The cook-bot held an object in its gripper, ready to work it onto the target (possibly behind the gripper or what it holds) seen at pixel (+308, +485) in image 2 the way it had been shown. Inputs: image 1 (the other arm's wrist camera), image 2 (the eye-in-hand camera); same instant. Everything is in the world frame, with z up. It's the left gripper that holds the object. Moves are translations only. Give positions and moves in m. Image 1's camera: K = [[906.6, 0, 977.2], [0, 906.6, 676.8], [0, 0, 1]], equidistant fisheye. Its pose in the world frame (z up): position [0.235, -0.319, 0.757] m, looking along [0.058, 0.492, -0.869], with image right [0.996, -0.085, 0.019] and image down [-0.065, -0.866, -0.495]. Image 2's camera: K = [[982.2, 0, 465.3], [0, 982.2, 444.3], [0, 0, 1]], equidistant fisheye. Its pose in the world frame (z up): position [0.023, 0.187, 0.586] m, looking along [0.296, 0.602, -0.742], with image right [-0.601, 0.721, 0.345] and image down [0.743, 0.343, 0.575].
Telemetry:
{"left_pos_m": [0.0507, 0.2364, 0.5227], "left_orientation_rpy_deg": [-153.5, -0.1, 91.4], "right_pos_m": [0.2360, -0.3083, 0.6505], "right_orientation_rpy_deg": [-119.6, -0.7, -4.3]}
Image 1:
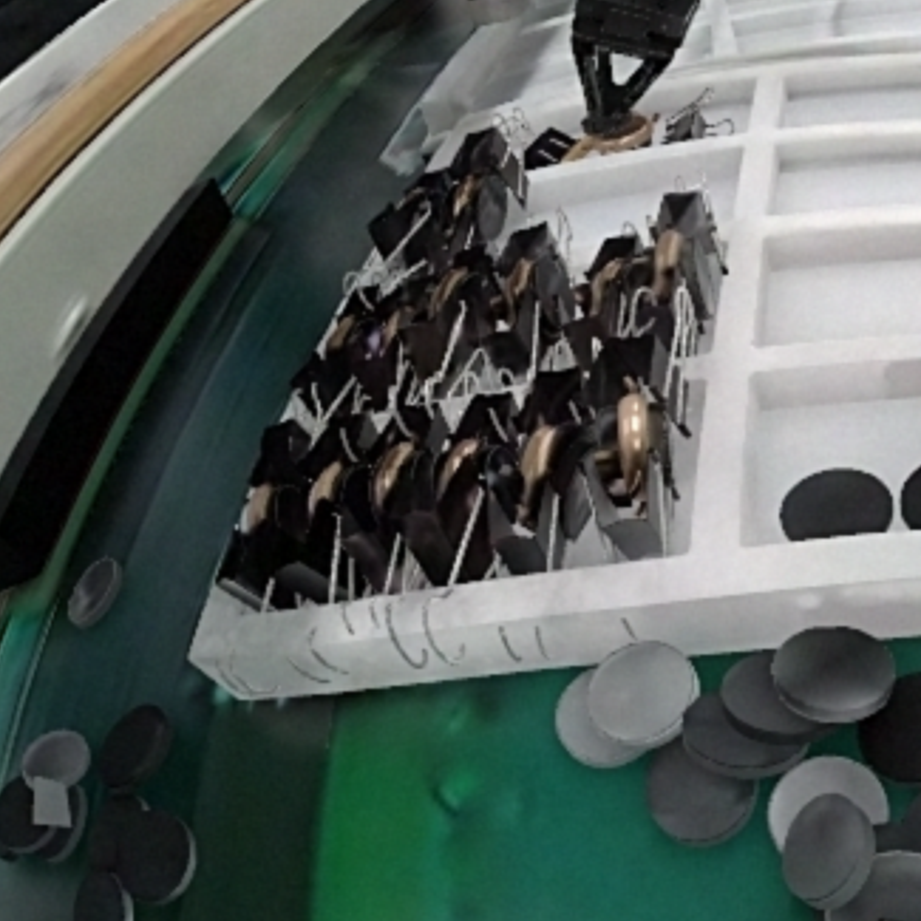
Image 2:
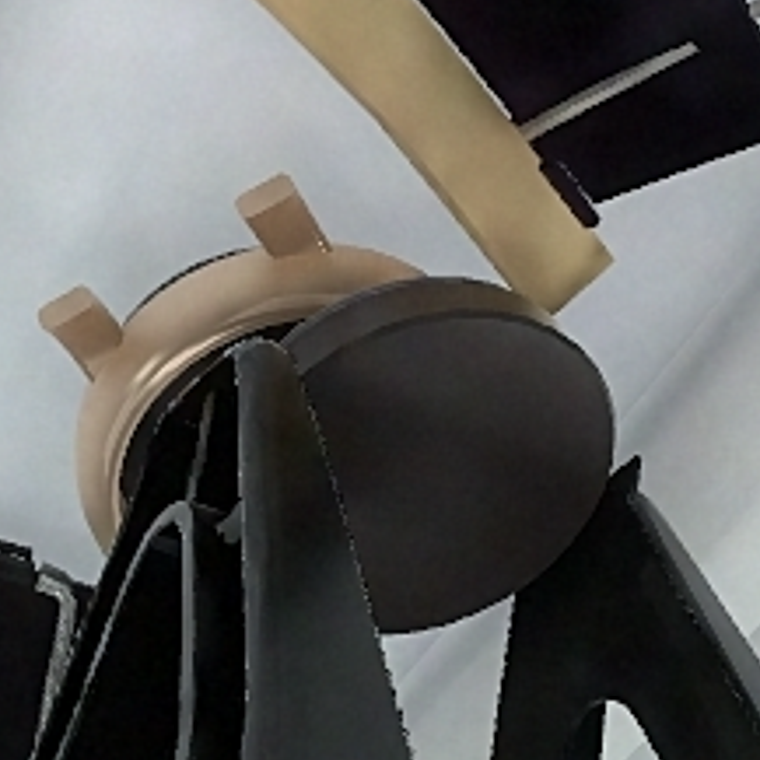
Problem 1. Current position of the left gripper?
[0.0507, 0.2364, 0.5227]
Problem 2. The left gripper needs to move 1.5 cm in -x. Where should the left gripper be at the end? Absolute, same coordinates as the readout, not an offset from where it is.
[0.0357, 0.2364, 0.5227]
